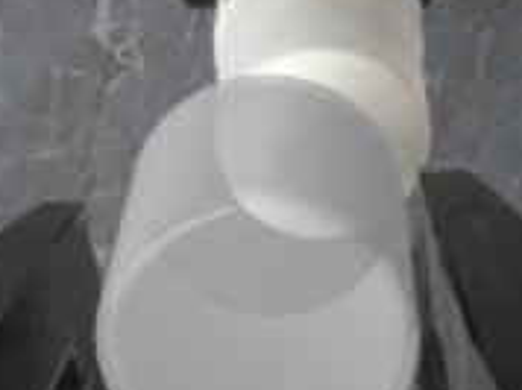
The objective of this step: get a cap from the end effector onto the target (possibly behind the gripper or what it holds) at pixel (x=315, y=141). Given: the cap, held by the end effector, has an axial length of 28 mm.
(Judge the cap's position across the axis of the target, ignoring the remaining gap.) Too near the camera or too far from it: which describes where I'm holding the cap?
Too near the camera.
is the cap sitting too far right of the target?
no
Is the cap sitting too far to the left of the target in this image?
Yes
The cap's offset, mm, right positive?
-4.5 mm
